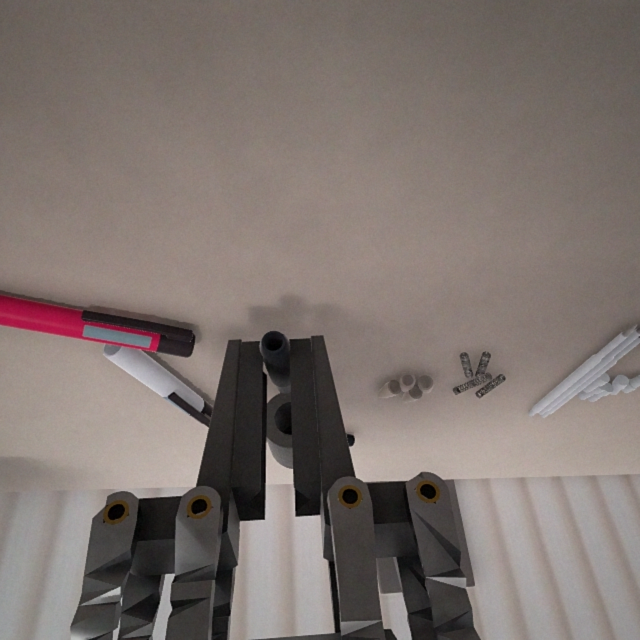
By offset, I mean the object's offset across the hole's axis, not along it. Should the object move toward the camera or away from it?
toward

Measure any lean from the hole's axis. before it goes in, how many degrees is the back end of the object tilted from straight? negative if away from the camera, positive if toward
+9°
